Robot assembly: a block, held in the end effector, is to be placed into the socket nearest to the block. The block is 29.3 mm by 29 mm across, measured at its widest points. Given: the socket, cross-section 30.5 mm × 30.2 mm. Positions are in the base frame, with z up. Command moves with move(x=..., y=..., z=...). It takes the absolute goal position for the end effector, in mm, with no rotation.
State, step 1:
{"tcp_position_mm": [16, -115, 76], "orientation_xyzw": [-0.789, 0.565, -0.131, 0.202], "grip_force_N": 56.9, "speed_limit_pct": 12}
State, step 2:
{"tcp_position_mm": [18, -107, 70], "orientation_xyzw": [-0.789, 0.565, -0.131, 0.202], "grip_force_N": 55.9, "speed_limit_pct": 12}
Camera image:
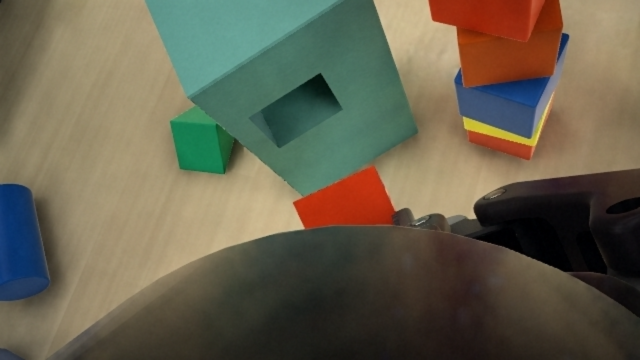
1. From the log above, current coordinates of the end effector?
[18, -107, 70]

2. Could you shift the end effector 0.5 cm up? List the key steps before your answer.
Now at [18, -107, 70]
Move by [0, 0, 5]
x: 18 + 0 = 18
y: -107 + 0 = -107
z: 70 + 5 = 75
So: move(x=18, y=-107, z=75)

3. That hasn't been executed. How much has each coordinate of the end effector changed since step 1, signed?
[2, 8, -6]
